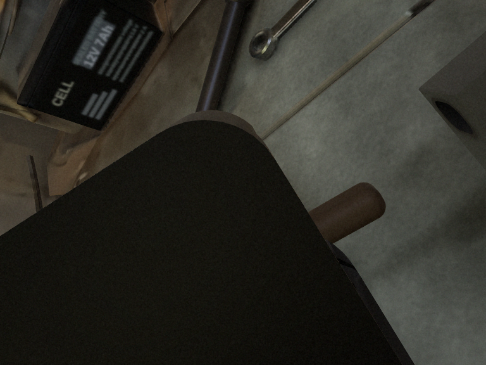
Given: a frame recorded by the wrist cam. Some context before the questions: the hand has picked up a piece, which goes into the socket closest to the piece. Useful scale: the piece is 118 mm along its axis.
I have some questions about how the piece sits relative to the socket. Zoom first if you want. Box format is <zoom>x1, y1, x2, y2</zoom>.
<zoom>246, 50, 486, 290</zoom>
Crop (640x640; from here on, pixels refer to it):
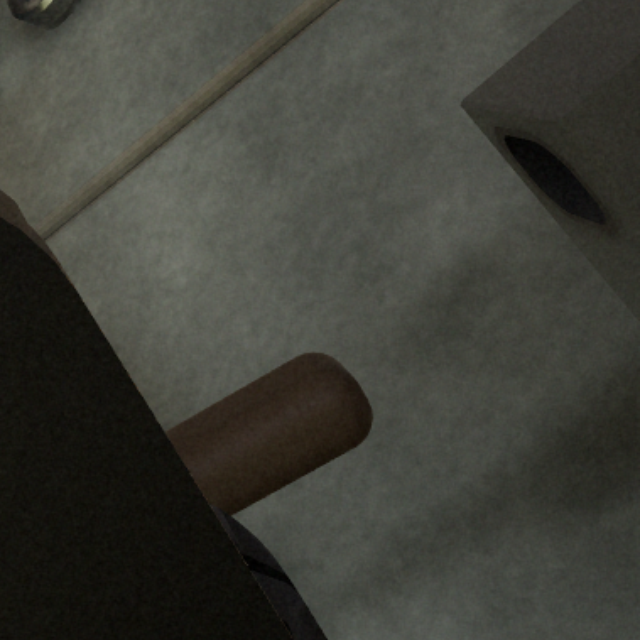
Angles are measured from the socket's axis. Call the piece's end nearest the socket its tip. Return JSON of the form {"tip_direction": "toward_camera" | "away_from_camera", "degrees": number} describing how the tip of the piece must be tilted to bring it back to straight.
{"tip_direction": "toward_camera", "degrees": 5}
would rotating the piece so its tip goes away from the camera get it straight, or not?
no
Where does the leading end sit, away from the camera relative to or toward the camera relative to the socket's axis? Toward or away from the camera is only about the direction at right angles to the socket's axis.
Toward
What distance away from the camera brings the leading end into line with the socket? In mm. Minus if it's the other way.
2.0
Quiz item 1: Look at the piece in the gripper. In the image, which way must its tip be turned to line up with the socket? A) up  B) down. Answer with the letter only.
A
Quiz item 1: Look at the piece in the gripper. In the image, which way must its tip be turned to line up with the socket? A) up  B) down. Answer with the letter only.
A
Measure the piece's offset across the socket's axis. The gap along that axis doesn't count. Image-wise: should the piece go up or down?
Up
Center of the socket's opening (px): (553, 178)
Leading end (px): (356, 383)
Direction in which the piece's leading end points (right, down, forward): [0.84, -0.51, -0.17]
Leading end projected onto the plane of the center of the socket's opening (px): (581, 202)
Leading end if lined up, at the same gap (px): (333, 357)
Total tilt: 11 degrees
